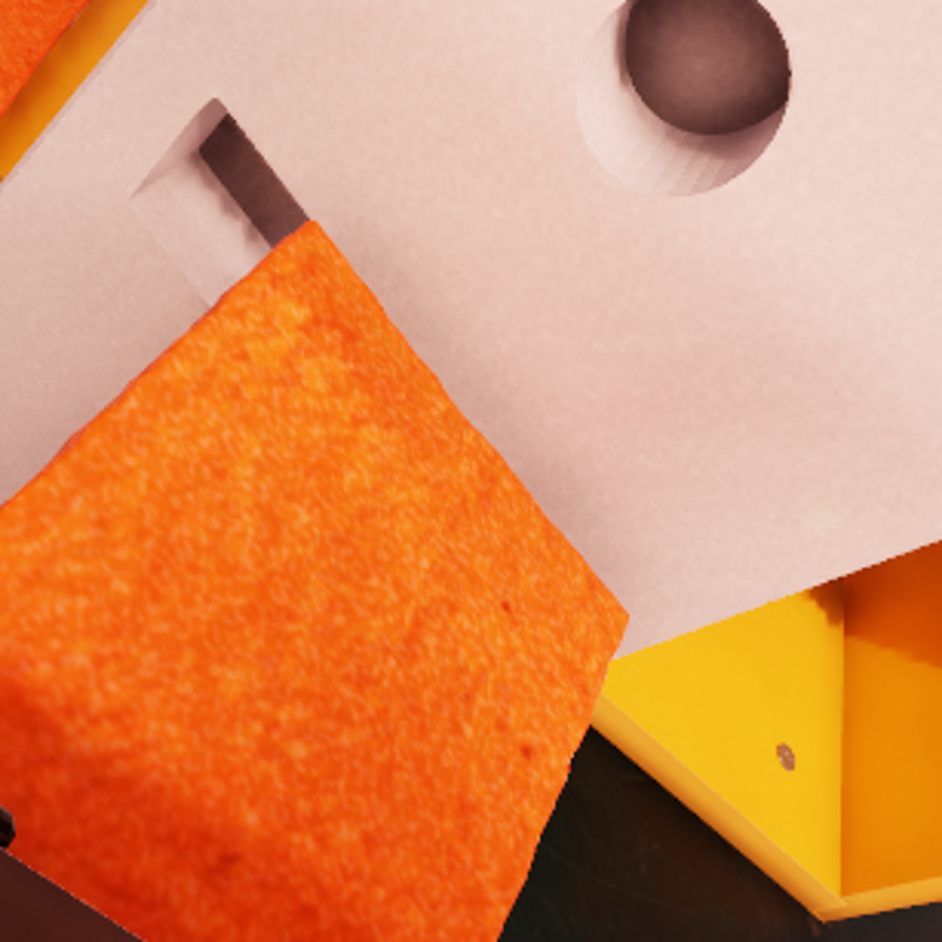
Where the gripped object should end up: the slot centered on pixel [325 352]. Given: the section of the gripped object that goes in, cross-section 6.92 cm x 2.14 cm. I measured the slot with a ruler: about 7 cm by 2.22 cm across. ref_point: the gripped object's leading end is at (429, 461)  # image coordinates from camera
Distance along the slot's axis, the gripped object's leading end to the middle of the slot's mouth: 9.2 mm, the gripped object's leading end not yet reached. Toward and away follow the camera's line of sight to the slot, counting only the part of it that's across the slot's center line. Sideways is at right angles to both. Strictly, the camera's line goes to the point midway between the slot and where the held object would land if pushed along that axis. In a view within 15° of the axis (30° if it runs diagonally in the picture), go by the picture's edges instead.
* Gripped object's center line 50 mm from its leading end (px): (270, 687)
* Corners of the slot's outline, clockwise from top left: (216, 94), (530, 507), (417, 564), (121, 195)
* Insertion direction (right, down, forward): [0.46, -0.62, 0.63]
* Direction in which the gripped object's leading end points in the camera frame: [0.46, -0.62, 0.64]
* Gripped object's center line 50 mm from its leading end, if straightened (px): (267, 691)
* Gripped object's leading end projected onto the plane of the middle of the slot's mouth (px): (453, 428)
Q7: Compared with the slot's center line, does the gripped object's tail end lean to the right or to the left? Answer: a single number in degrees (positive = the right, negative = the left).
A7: 0.0
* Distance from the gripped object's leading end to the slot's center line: 21 mm
